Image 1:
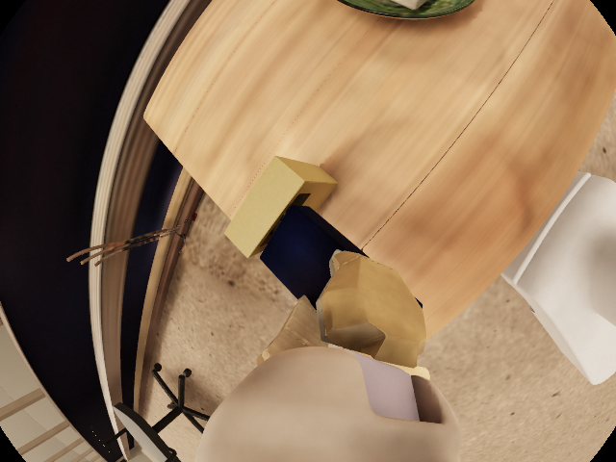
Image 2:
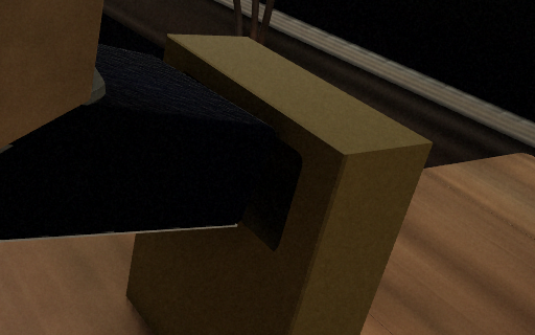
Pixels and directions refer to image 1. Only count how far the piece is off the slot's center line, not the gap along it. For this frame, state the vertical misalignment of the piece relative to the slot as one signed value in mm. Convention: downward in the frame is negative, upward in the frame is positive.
-9 mm
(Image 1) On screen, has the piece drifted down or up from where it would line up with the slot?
Down
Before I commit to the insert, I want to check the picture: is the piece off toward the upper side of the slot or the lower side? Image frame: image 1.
It's off toward the lower side in the picture.
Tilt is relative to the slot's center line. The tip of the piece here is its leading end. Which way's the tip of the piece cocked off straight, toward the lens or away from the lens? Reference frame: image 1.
Away
